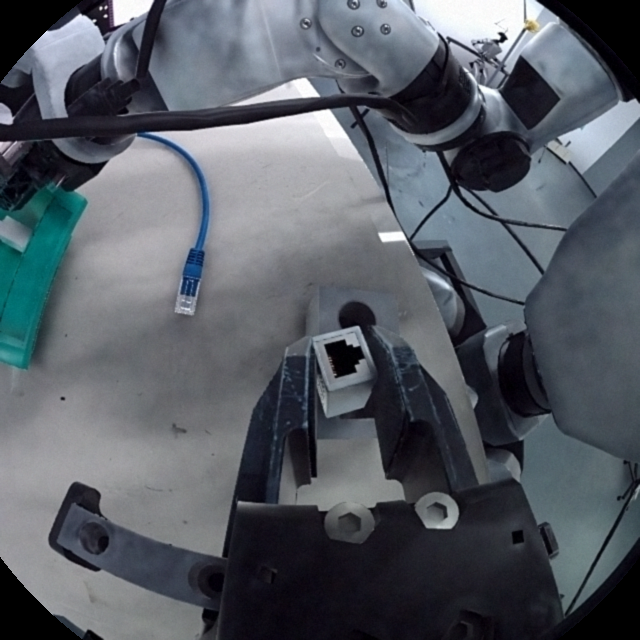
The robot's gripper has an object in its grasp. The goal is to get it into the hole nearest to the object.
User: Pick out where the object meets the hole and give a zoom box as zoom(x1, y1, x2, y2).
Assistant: zoom(260, 300, 410, 450)
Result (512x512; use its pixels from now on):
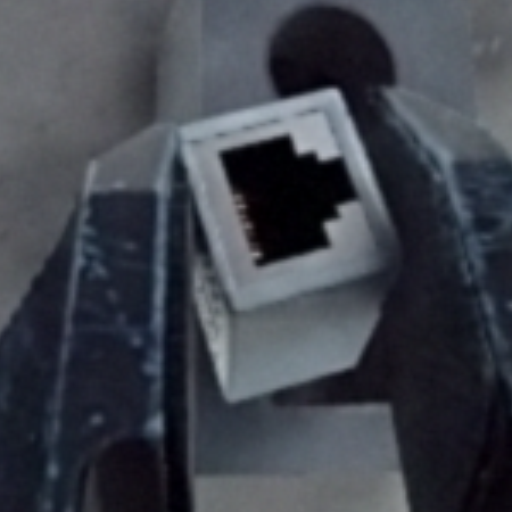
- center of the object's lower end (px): [269, 313]
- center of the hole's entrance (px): [341, 323]
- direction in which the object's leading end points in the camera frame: [0.01, 0.55, 0.84]
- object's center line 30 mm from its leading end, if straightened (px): [357, 282]
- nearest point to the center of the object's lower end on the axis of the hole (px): [356, 319]
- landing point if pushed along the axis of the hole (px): [257, 317]

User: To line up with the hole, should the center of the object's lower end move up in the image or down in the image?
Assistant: down

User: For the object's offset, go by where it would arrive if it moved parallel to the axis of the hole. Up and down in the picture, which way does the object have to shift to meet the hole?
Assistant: Down

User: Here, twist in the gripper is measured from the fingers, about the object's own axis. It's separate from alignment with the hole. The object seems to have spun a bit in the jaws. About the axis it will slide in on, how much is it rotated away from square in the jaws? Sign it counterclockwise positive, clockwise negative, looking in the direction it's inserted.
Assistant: 15°

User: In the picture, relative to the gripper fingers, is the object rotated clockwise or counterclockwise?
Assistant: It's rotated counterclockwise.

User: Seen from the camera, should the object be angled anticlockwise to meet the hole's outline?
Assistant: No

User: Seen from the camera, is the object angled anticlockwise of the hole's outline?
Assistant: Yes

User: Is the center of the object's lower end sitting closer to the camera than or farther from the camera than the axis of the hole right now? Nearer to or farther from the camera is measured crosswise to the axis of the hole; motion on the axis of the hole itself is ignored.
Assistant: closer

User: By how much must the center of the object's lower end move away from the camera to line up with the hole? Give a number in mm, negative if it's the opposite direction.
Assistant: 11.0

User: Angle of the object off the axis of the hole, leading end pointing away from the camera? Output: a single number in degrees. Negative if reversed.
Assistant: 9

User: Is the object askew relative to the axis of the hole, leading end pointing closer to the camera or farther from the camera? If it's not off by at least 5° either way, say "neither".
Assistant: farther

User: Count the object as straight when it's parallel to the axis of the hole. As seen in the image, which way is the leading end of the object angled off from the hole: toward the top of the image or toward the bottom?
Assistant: bottom

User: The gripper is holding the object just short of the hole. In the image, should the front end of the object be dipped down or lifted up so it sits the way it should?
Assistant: up
